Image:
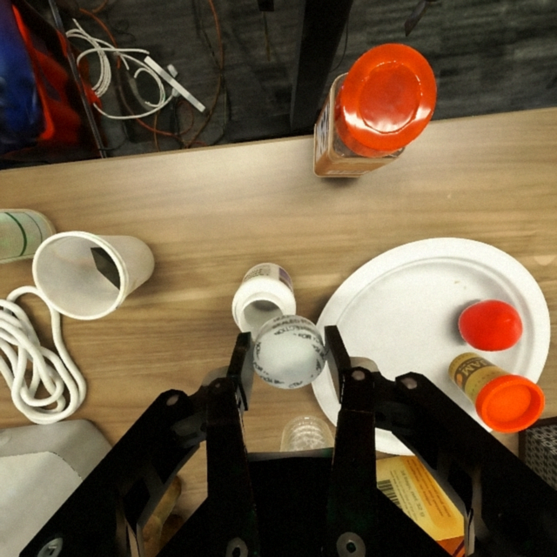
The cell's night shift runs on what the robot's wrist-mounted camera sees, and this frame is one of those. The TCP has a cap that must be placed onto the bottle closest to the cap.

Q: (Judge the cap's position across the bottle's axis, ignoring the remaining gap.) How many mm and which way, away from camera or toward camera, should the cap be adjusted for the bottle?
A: 6.2 mm toward the camera.

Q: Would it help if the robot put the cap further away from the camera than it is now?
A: No

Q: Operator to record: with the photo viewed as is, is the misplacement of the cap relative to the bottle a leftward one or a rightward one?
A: Rightward

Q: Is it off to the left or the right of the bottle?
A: right

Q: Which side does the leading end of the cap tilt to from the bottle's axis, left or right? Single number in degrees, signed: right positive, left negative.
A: -0.2

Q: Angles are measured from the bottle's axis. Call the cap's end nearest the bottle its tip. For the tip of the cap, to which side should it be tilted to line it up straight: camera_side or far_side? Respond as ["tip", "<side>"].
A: ["tip", "far_side"]

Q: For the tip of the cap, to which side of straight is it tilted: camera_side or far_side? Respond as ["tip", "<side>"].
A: ["tip", "camera_side"]
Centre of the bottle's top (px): (262, 320)
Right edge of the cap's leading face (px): (321, 343)
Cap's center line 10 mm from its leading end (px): (289, 353)
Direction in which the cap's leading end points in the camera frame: [0.00, -0.33, 0.94]
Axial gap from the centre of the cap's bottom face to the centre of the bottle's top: 17.5 mm
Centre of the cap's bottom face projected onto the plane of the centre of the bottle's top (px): (287, 330)
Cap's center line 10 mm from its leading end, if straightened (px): (289, 351)
